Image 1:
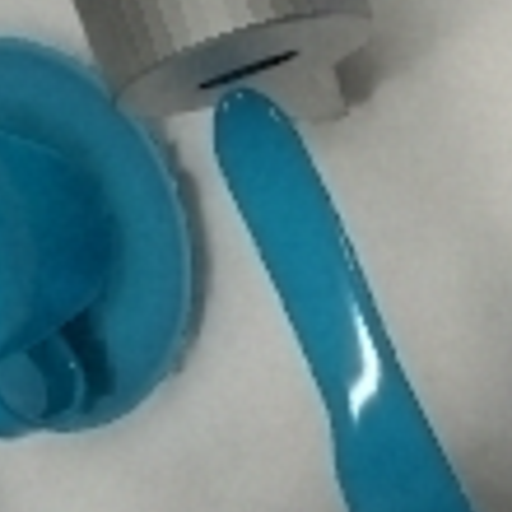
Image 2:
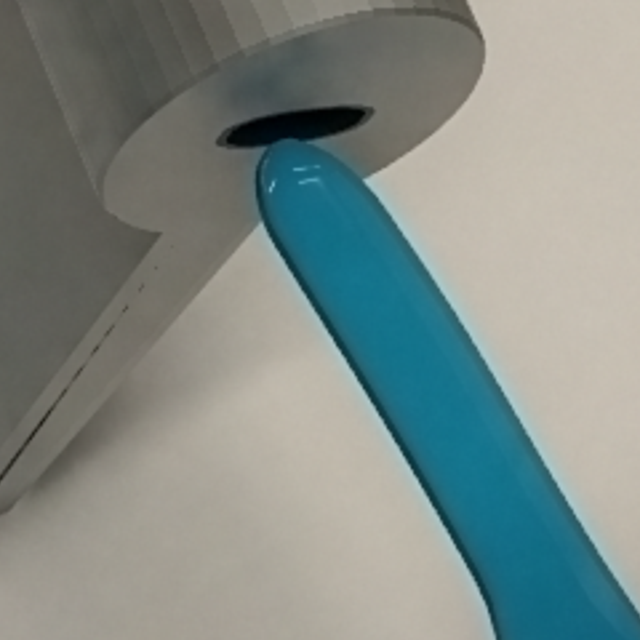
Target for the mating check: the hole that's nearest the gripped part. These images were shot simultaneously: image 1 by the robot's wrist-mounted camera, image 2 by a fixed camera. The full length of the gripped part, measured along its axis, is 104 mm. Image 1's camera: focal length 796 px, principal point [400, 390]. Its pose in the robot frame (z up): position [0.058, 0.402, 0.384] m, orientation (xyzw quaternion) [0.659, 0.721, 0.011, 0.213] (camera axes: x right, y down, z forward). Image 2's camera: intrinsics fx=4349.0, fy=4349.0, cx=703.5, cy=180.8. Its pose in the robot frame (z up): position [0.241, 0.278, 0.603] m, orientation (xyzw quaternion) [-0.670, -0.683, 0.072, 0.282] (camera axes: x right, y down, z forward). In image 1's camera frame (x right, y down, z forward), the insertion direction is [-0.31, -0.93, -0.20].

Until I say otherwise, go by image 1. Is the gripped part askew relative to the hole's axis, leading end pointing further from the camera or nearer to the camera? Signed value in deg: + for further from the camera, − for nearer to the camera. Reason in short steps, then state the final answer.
If it were straight, the gripped part would be seen about 79° from end-on
It's seen about 73° from end-on
Its tail end leans 79 - 73 = 6° nearer to the camera, so its leading end points further from the camera
Answer: 6
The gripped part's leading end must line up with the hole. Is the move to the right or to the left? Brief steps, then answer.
Leading end at [232, 92], hole at [247, 70]
Gap along the axis ≈ 2.0 mm
Pushed straight in, it lands at [227, 77]
Its miss has a component of 21.7 px to the left
Scale that way ≈ 7.57 px/mm
Offset = 21.7 / 7.57 = 2.9 mm
Answer: Right
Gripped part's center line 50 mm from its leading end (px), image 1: [384, 432]
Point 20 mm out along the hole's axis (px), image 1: [298, 217]
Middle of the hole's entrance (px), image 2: [296, 126]
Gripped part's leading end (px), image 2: [280, 145]
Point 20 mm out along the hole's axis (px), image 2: [381, 325]
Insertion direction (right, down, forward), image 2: [-0.40, -0.85, 0.35]
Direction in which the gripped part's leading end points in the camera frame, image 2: [-0.52, -0.79, 0.33]
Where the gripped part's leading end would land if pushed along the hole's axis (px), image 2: [271, 126]
